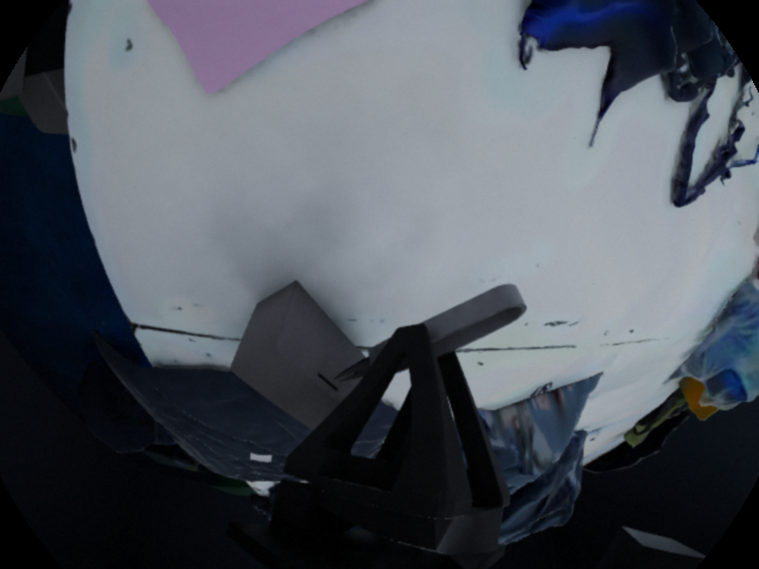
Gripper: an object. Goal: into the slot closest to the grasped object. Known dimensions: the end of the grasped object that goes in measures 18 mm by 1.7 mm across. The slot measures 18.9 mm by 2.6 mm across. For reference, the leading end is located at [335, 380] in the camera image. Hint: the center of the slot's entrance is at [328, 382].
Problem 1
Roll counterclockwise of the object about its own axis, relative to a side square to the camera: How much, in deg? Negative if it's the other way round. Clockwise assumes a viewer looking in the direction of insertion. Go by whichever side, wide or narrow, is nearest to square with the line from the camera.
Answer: -29

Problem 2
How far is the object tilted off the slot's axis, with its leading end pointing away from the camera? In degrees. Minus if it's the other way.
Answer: 9

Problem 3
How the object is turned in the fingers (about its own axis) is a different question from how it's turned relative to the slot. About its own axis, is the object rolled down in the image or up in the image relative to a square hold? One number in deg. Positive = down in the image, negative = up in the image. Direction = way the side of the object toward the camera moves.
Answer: 7

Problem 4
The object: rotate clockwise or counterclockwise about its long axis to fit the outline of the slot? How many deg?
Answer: clockwise, 15°

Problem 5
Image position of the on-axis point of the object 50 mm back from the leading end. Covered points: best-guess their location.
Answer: [412, 349]

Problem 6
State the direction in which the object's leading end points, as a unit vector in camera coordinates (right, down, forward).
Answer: [-0.81, 0.45, 0.38]

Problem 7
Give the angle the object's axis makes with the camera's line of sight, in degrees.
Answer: 52°

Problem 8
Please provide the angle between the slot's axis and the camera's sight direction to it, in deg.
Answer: 59°

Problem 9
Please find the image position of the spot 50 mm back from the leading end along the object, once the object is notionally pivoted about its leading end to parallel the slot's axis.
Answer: [417, 348]

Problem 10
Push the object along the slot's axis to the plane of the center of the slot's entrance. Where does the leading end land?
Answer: [328, 383]
